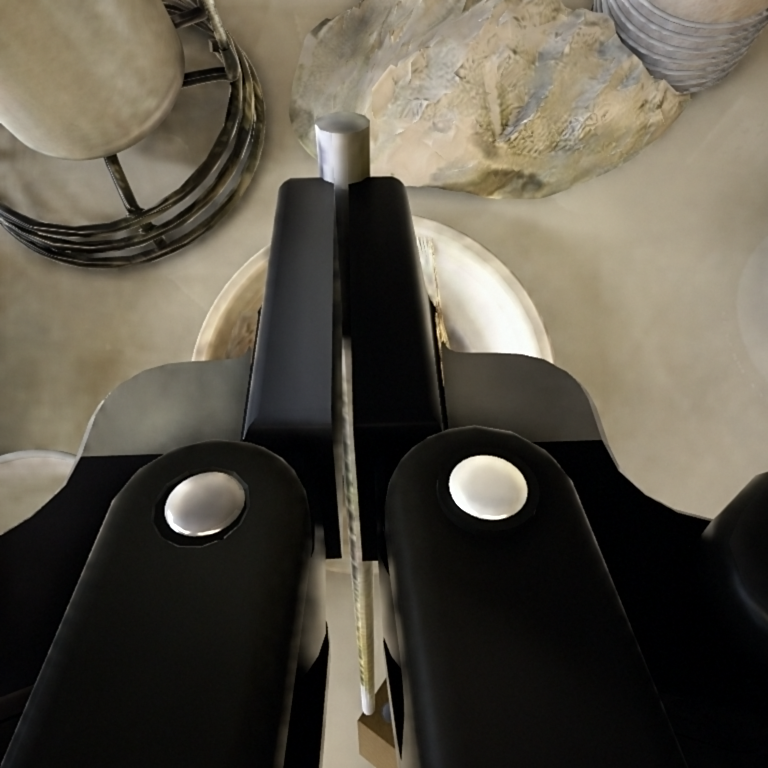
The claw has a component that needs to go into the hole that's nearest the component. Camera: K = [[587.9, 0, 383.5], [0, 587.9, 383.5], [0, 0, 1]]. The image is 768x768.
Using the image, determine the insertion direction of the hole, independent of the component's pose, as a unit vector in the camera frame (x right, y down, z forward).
[-0.01, 0.74, 0.67]
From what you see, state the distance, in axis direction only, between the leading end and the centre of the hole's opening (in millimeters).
4.9
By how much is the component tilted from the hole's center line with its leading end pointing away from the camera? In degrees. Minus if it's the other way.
4
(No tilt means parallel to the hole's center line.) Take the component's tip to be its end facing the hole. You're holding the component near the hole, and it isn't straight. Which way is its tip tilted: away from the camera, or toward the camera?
away
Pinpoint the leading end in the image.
[368, 708]
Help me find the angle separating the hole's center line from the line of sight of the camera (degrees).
19
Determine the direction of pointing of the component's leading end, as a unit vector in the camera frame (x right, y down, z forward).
[-0.01, 0.70, 0.72]
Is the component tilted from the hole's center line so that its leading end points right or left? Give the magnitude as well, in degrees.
0 deg
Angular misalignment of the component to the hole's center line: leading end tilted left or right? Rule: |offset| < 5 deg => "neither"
neither
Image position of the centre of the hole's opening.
[391, 711]
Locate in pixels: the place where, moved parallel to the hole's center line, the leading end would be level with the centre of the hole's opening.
[368, 713]
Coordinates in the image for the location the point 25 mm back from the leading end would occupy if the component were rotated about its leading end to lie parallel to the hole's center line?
[368, 679]
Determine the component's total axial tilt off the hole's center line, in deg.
4
